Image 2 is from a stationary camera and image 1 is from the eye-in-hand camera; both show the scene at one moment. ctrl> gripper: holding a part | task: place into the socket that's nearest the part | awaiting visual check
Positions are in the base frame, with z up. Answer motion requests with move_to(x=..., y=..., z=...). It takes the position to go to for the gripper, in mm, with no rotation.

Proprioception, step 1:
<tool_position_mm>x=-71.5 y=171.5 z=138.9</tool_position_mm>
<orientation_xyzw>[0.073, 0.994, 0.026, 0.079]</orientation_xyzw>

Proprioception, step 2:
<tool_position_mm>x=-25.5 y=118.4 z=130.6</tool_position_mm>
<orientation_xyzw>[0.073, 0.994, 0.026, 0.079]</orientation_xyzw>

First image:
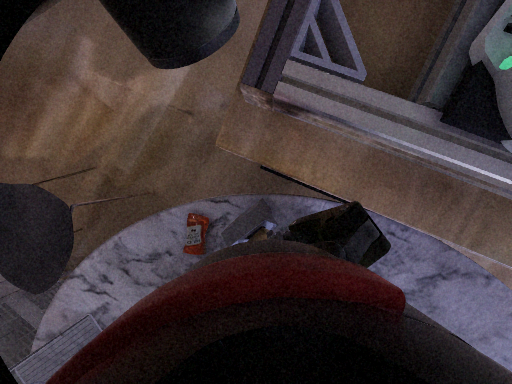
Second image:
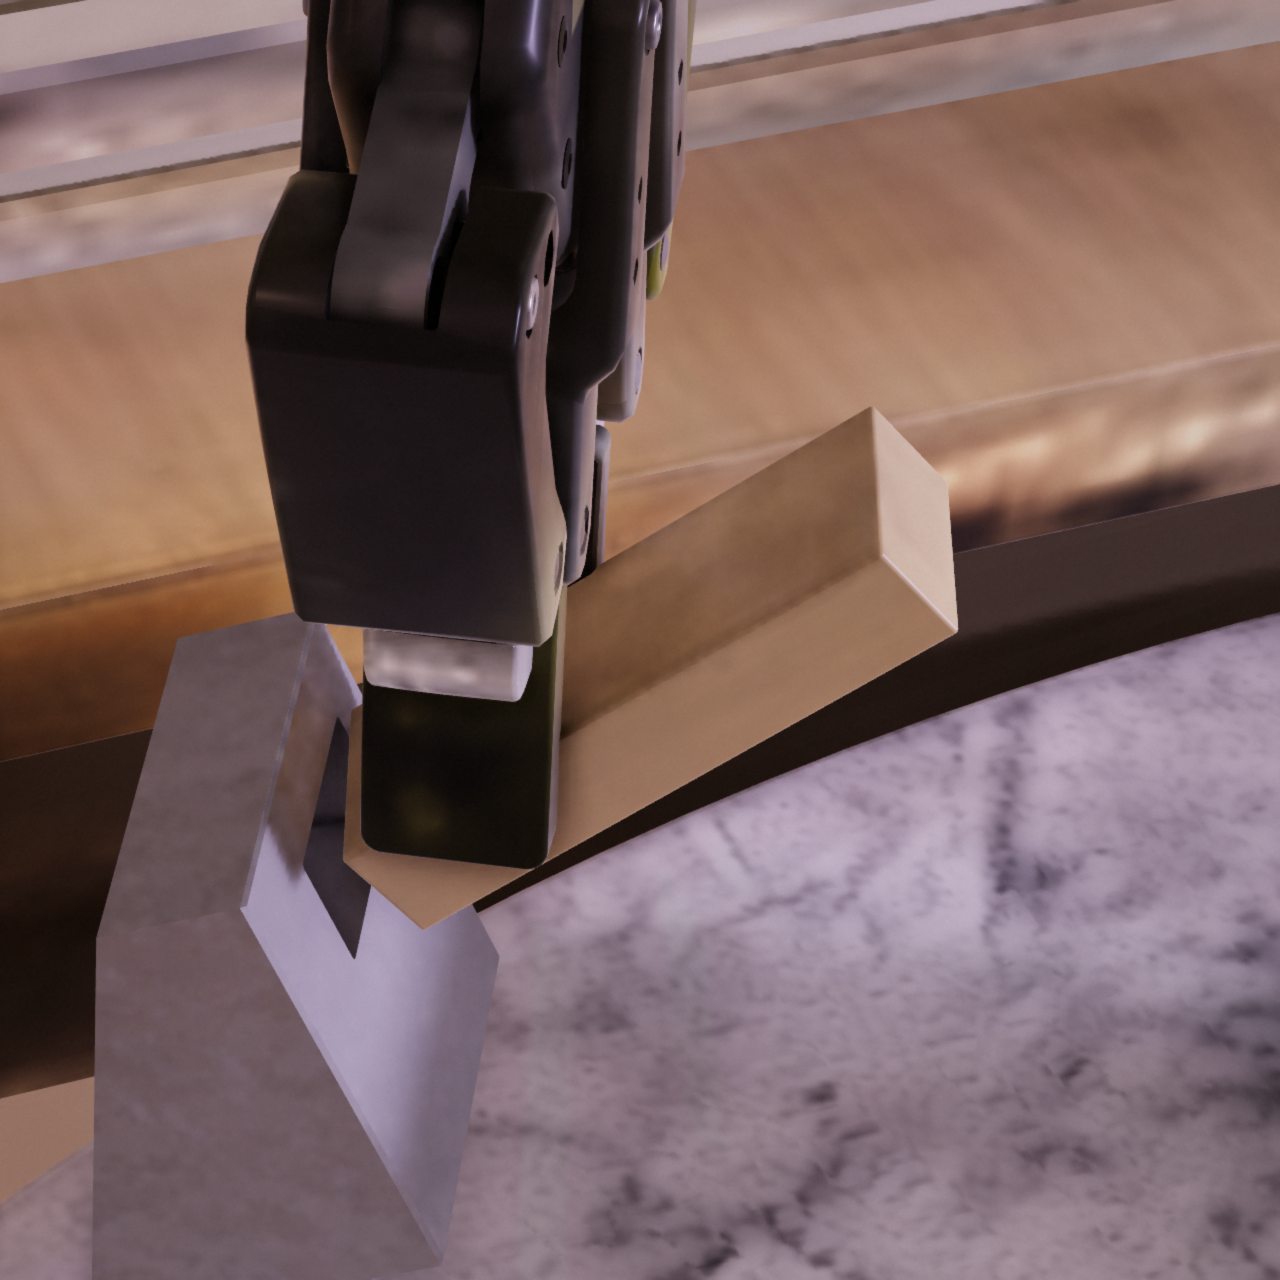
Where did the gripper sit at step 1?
x=-71.5 y=171.5 z=138.9

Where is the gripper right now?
x=-25.5 y=118.4 z=130.6

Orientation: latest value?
[0.073, 0.994, 0.026, 0.079]
